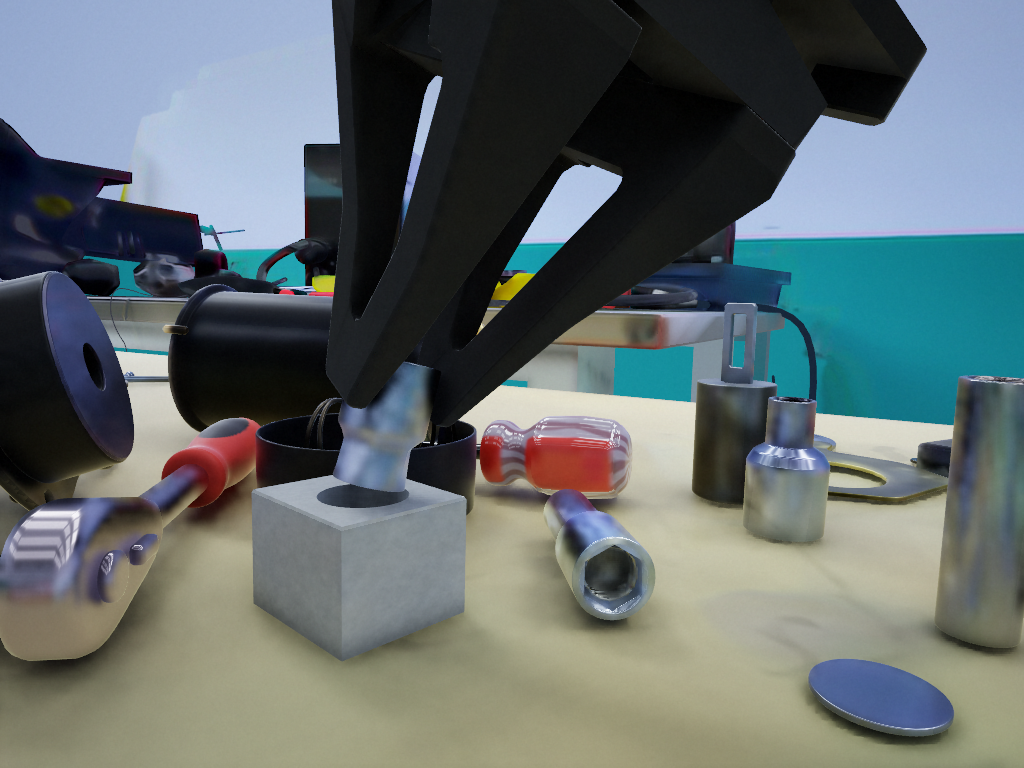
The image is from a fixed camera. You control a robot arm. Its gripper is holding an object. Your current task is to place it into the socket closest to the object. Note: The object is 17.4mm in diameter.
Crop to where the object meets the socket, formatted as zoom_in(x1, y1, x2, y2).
zoom_in(280, 310, 520, 550)
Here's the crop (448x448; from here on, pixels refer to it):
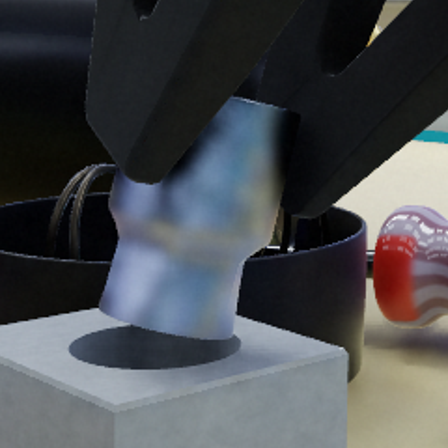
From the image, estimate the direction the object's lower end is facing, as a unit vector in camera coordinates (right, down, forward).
[-0.23, 0.97, -0.04]
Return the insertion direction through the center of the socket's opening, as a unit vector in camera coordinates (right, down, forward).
[-0.03, 0.99, 0.12]
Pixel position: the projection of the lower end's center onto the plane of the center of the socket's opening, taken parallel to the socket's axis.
(165,349)
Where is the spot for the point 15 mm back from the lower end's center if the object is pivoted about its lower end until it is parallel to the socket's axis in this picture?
(165,182)
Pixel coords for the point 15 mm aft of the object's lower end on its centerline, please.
(199,184)
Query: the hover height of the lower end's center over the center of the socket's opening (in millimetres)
2.9
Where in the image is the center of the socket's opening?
(156,345)
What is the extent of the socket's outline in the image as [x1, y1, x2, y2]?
[68, 323, 241, 369]
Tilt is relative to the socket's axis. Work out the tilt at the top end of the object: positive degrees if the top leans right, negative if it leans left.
+13.5°
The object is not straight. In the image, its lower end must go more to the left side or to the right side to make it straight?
right
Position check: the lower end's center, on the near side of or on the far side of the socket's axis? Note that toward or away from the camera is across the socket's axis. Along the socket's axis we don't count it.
Near side
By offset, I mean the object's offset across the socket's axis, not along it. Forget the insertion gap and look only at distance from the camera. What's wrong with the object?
Too close to the camera.
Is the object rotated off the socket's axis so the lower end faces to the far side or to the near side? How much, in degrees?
6.2 degrees to the near side
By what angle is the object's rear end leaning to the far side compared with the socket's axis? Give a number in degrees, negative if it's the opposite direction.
+6.2
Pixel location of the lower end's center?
(165,323)
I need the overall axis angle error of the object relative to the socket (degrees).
14.8
